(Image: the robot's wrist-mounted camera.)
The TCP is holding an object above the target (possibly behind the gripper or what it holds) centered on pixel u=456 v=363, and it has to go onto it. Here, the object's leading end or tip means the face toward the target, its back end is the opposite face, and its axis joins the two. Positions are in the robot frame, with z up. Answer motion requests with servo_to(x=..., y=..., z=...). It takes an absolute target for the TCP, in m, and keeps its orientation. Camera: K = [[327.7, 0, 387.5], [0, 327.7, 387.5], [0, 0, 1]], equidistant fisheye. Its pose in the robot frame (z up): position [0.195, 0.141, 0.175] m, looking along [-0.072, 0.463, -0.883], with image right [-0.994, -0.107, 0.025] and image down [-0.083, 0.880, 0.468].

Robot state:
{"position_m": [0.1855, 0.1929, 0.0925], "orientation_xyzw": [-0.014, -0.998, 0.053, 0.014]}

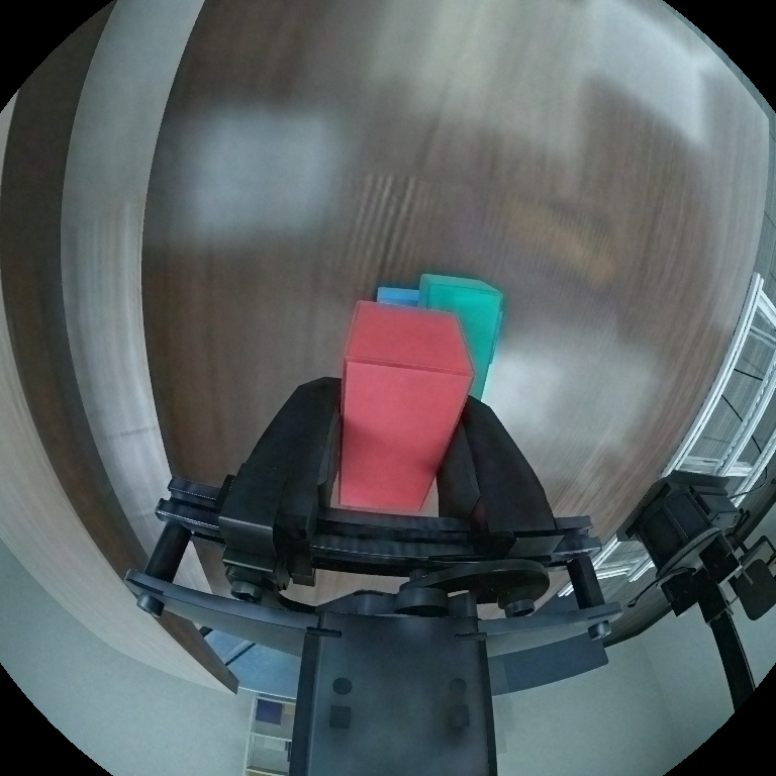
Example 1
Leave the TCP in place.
servo_to(x=0.1855, y=0.1929, z=0.0925)
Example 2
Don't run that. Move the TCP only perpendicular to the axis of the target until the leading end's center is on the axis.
servo_to(x=0.1597, y=0.1901, z=0.0925)
